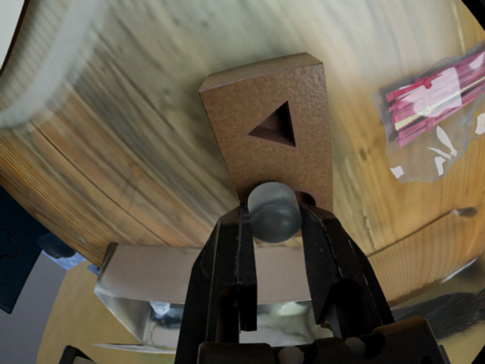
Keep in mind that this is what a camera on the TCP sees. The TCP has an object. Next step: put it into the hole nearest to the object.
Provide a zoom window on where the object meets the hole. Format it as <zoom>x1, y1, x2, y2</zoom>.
<zoom>180, 100, 360, 280</zoom>
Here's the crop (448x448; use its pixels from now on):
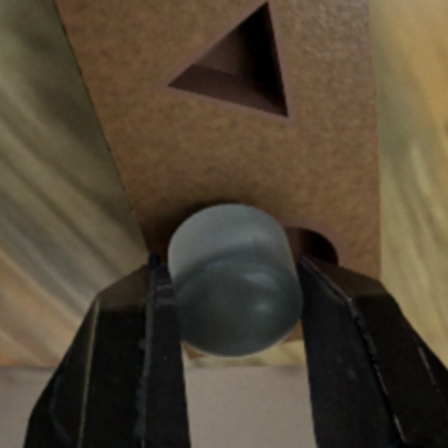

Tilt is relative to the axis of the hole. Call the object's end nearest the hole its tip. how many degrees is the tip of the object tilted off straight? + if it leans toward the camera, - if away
-7°

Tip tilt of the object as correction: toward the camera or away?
As correction, the tip should be tilted 7° toward the camera.

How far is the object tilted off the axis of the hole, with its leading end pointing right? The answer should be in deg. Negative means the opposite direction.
-1

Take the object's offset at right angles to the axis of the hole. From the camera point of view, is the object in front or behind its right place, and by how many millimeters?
In front, 10.9 mm

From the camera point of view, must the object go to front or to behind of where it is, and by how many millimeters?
To behind, 10.9 mm

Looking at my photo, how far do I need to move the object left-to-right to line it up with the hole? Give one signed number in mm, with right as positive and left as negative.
+9.2 mm
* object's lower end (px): (228, 253)
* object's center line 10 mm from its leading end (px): (233, 289)
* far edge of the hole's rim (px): (284, 309)
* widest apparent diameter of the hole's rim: 118 px
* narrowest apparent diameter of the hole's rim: 81 px
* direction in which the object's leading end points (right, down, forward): [0.02, -0.53, 0.85]
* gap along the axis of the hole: 3.8 mm
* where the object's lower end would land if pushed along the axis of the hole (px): (226, 239)
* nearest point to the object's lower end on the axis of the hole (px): (283, 285)
